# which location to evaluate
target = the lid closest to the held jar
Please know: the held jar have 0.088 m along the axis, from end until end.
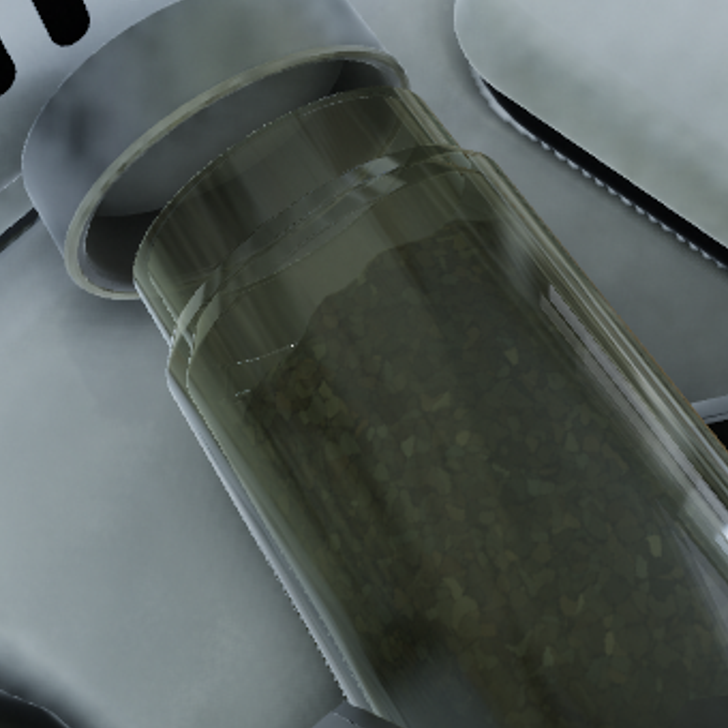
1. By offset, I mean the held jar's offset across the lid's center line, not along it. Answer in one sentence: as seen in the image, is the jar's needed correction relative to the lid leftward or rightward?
Its needed correction is leftward.

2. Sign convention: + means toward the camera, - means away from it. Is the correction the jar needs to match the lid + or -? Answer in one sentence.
The correction is +.

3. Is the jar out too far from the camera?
Yes
